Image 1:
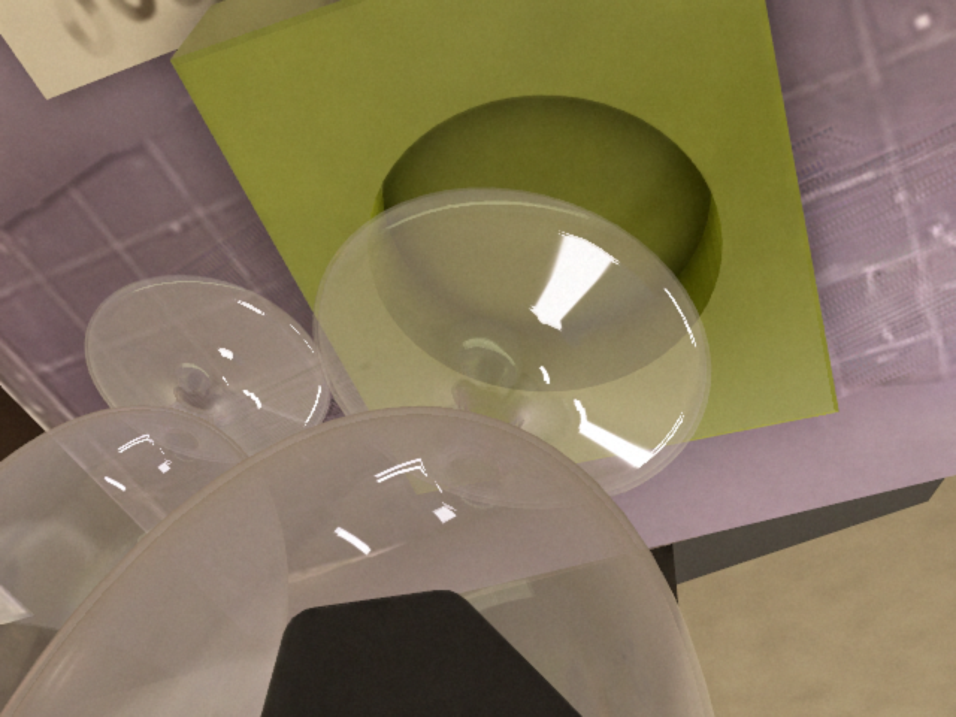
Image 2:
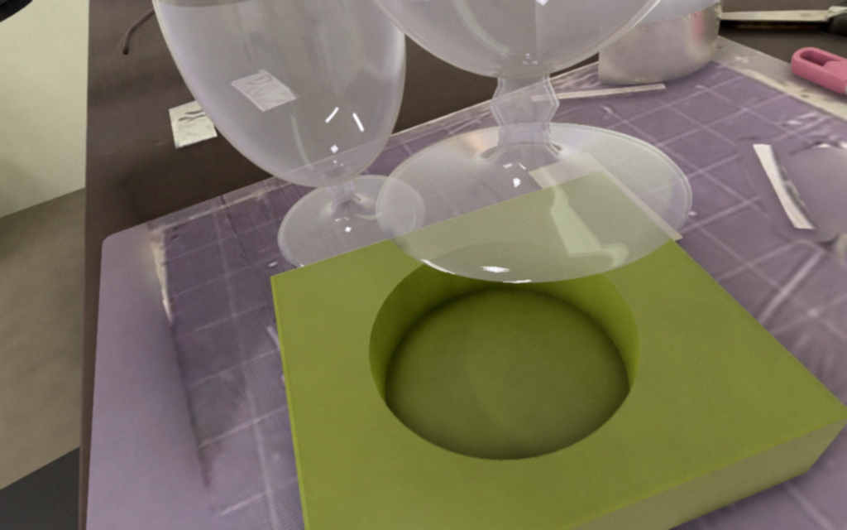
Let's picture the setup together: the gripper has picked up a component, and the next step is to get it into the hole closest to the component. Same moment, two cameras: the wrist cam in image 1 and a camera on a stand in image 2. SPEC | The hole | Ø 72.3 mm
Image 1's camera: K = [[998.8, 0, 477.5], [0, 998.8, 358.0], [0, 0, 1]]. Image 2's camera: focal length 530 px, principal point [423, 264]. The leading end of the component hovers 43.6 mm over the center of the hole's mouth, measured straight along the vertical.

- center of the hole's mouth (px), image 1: [542, 260]
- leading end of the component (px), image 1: [505, 364]
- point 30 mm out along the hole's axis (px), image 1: [538, 352]
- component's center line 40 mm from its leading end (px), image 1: [451, 544]
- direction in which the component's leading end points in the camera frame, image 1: [0.21, -0.61, 0.77]
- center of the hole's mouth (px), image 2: [498, 332]
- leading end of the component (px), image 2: [524, 189]
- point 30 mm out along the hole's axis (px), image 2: [491, 253]
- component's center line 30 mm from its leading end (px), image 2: [523, 49]
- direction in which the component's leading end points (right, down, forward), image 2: [0.12, 0.79, 0.60]
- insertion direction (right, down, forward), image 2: [0.15, 0.70, 0.70]
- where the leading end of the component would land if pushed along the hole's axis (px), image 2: [527, 314]
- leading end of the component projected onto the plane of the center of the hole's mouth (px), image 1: [516, 224]

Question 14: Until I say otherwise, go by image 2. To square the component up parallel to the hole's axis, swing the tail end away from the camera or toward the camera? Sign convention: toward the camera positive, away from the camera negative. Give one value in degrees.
8

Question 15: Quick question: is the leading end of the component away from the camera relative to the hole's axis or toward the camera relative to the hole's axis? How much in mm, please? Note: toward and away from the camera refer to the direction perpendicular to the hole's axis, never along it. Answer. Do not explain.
away, 6 mm

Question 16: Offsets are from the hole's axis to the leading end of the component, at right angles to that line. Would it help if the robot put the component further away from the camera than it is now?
No

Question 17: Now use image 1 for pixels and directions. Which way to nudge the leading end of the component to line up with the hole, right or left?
right

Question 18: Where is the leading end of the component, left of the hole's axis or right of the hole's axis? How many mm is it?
left, 6 mm
